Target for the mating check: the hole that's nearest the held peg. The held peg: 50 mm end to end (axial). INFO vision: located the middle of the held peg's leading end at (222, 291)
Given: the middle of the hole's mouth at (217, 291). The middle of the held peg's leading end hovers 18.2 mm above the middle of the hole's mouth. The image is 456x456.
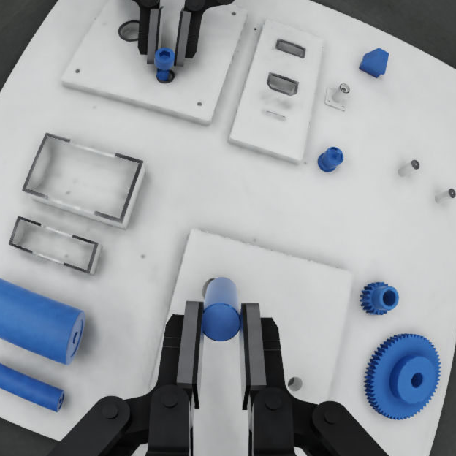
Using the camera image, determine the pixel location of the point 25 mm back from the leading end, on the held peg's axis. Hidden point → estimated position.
(221, 305)

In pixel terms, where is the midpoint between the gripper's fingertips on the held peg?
(221, 329)

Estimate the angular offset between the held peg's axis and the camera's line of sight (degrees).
14

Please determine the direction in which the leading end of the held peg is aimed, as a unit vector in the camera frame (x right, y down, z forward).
[-0.06, -0.01, 1.00]

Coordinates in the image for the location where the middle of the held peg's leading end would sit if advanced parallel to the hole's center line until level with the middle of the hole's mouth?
(217, 292)

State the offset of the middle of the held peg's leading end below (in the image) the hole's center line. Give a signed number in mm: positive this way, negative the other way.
0

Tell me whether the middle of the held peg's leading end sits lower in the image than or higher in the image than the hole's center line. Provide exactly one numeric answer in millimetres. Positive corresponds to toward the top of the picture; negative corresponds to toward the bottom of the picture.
0

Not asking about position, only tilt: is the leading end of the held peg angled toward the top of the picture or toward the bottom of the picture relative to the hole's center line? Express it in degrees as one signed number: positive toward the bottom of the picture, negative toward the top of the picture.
-15

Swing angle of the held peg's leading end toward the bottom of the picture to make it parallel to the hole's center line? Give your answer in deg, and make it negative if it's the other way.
15

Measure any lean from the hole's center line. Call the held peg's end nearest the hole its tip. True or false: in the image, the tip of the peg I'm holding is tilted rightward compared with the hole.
True

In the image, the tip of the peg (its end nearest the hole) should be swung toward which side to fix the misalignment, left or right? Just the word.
left

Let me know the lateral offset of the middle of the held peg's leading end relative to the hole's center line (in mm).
0
